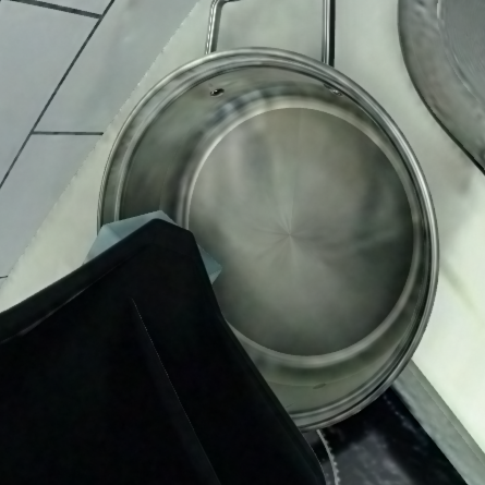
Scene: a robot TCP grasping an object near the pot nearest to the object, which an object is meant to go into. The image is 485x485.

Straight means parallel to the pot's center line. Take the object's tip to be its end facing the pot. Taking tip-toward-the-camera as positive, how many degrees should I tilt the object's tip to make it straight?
2 degrees
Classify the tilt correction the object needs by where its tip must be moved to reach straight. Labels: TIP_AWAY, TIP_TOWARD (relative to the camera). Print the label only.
TIP_TOWARD
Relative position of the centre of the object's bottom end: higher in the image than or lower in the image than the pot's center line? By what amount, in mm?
Lower, 0.3 mm
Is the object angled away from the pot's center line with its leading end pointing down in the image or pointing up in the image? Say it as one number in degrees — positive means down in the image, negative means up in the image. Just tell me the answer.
-5
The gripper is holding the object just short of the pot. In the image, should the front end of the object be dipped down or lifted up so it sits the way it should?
down
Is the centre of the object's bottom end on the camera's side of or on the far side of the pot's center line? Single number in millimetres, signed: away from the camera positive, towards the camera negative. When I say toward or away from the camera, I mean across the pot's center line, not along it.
20.4
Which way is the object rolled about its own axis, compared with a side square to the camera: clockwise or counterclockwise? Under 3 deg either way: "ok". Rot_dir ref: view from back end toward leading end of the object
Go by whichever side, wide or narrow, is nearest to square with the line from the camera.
Counterclockwise
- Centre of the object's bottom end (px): (171, 269)
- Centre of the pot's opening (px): (236, 249)
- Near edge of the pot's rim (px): (419, 191)
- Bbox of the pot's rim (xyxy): [102, 54, 428, 428]
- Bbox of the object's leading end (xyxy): [123, 207, 225, 329]
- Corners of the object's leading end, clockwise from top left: (160, 207), (225, 268), (180, 329), (123, 271)
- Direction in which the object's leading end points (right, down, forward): [0.56, -0.10, 0.82]
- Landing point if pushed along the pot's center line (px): (176, 268)
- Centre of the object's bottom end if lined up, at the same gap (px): (231, 251)
